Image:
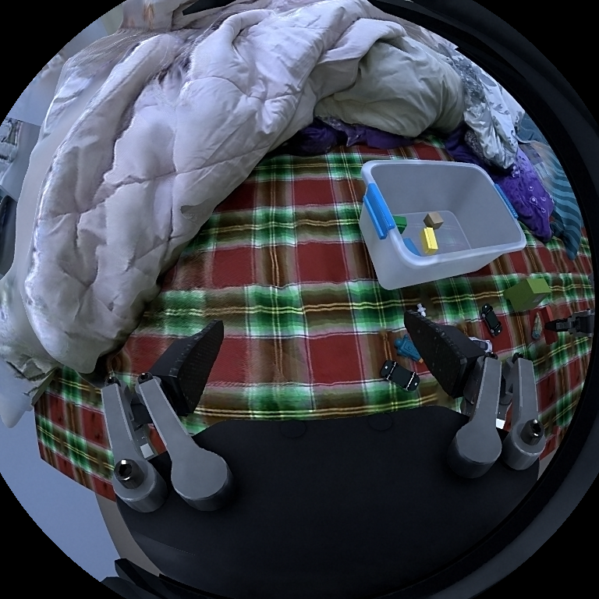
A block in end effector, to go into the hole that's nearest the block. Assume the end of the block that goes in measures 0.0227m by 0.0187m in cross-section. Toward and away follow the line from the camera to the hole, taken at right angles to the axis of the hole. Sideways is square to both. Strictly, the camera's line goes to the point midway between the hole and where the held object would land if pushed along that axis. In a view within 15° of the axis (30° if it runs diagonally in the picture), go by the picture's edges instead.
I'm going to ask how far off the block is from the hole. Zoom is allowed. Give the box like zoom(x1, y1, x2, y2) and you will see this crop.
zoom(499, 280, 599, 380)
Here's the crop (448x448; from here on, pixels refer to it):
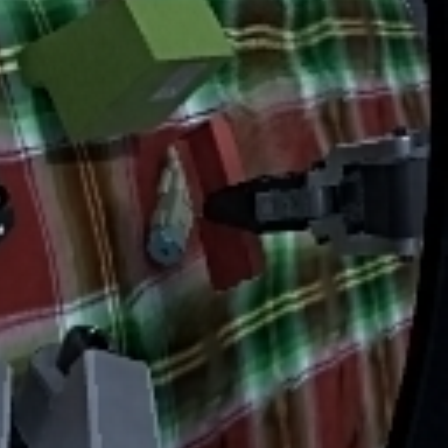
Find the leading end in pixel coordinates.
[200, 127]
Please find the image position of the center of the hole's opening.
[178, 81]
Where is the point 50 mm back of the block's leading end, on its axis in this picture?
[233, 243]
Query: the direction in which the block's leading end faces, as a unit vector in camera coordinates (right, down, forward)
[-0.03, -0.91, 0.41]
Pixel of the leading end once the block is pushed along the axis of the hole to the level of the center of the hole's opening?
[178, 80]
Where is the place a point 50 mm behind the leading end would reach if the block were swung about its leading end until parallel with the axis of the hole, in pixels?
[246, 235]
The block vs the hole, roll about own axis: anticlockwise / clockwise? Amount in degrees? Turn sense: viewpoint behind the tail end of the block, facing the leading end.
Hard to tell from this view: probably between 11.0° clockwise and 22.0° anticlockwise. I'd look again from closer, or from another side.
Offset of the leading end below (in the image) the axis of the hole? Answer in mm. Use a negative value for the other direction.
0
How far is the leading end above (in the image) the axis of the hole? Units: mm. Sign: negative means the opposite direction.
0
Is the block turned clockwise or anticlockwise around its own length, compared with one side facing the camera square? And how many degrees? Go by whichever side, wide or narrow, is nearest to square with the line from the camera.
Hard to tell from this view: probably between 1.0° anticlockwise and 34.0° anticlockwise. I'd look again from closer, or from another side.
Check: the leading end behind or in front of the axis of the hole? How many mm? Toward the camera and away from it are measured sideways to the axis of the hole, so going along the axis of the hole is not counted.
Unclear from this view: probably between 11 mm in front and 12 mm behind. A closer look or another angle would help.
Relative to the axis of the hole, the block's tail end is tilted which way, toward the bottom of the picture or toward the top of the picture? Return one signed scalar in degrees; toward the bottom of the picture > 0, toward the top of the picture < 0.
7.9
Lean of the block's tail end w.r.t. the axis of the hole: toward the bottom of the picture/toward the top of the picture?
Down
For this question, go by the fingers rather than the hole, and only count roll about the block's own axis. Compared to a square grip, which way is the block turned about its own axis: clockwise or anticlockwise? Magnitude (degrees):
Unclear from this view: probably between 23.0° clockwise and 10.0° anticlockwise. I'd look again from closer, or from another side.
